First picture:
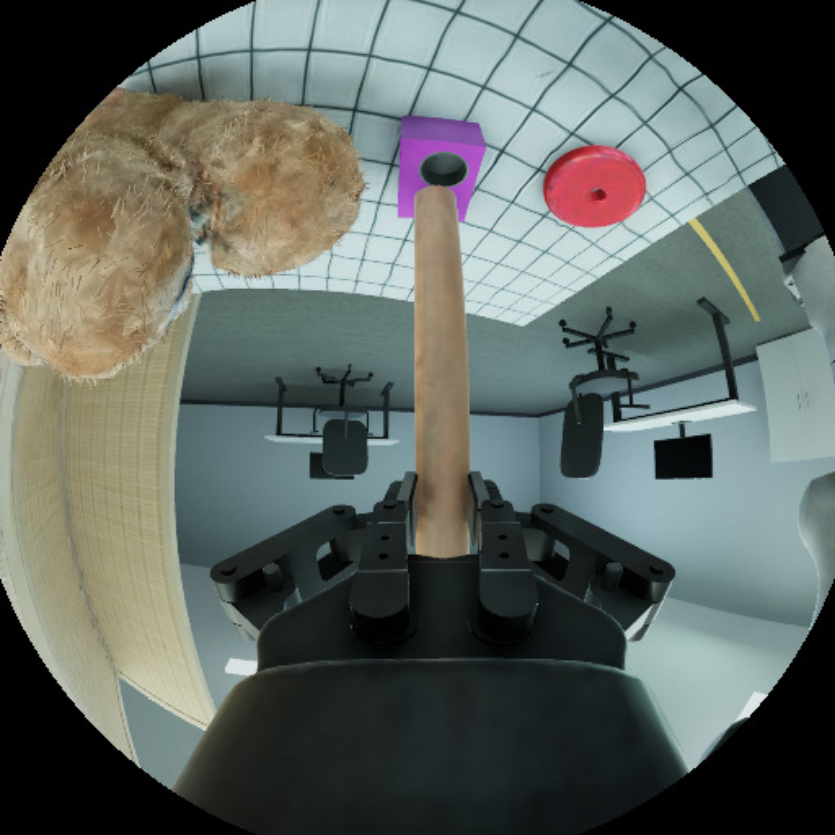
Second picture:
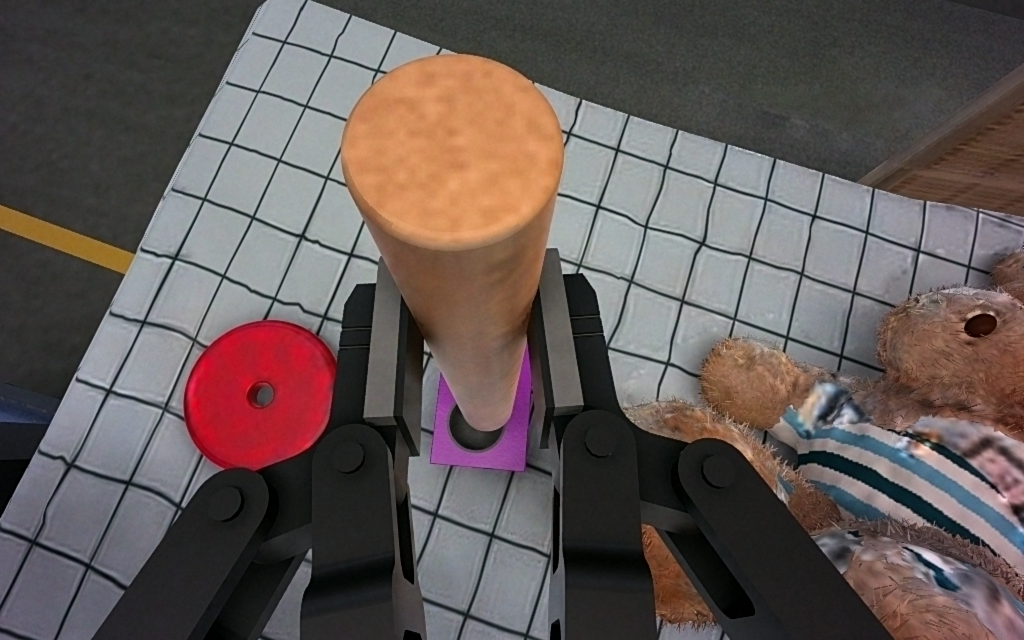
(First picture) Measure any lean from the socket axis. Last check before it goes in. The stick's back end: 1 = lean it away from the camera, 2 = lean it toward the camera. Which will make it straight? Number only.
2
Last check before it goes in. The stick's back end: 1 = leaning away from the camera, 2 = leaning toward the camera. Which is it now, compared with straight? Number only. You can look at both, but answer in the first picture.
1
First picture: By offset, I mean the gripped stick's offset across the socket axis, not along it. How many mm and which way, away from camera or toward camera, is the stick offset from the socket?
7.3 mm away from the camera.
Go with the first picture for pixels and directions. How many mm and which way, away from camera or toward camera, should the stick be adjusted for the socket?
7.3 mm toward the camera.
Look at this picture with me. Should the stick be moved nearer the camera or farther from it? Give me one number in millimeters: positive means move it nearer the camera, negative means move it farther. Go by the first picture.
+7.3 mm
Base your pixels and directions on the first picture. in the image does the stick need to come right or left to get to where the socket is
right
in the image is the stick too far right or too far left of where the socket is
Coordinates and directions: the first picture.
too far left
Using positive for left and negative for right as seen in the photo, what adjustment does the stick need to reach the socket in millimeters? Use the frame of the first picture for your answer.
-7.2 mm
